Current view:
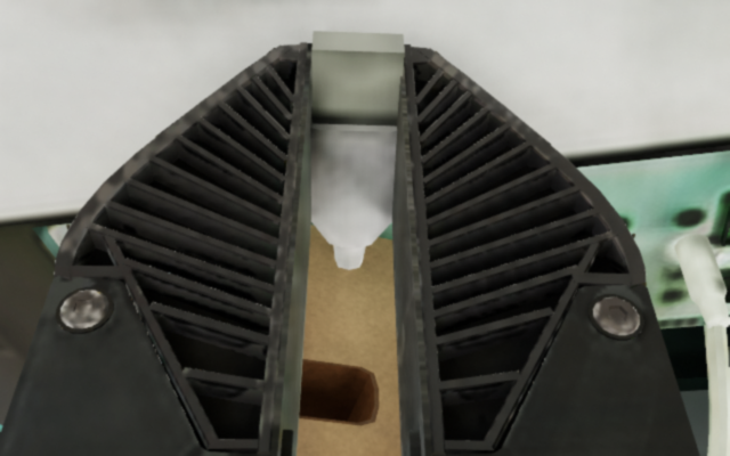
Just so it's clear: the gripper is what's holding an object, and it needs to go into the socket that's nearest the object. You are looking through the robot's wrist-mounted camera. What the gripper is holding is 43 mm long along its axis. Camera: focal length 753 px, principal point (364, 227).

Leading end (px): (348, 259)
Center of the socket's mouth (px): (324, 390)
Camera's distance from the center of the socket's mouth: 14.2 cm
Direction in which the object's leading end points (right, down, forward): [-0.04, 0.69, 0.72]
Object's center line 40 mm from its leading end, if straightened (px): (419, 71)
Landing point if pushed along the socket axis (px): (319, 337)

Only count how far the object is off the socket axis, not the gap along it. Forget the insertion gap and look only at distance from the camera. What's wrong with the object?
Too far from the camera.

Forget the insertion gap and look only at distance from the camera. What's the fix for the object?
Move it toward the camera.

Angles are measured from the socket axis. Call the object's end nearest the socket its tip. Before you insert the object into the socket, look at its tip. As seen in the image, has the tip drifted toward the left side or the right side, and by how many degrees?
The right side, 12 degrees

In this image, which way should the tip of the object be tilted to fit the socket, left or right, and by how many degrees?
Left, 12 degrees

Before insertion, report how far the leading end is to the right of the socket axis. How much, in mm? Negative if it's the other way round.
-4.6

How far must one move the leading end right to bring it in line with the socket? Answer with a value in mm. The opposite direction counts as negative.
4.6
